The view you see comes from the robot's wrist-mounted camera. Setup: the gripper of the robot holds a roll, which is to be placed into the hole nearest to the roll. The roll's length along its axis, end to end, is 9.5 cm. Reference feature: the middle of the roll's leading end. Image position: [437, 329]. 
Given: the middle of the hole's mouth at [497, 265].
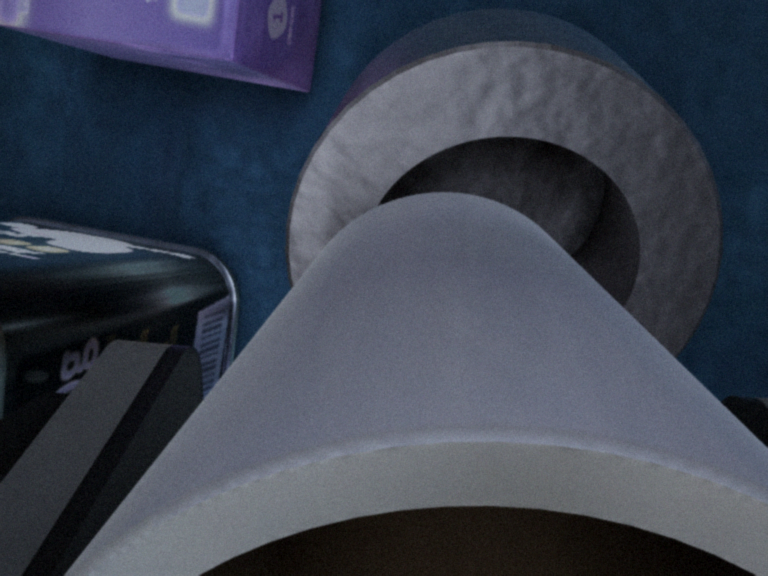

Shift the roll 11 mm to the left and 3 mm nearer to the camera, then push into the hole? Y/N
No. That move goes the wrong way. Swing the roll's back end 3° to the left and 14° further from the camera, pivoting on its leading end. Move the roll 11 mm to the right and 3 mm nearer to the camera. Then slide it straight in.

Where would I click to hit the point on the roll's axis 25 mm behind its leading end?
[440, 380]

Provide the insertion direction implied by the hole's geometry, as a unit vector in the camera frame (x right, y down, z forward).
[0.09, -0.45, 0.89]

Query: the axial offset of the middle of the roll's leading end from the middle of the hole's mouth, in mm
19

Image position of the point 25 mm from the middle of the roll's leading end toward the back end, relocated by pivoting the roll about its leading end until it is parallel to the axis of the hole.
[432, 420]

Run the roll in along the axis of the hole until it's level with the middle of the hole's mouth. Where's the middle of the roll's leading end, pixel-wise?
[440, 279]
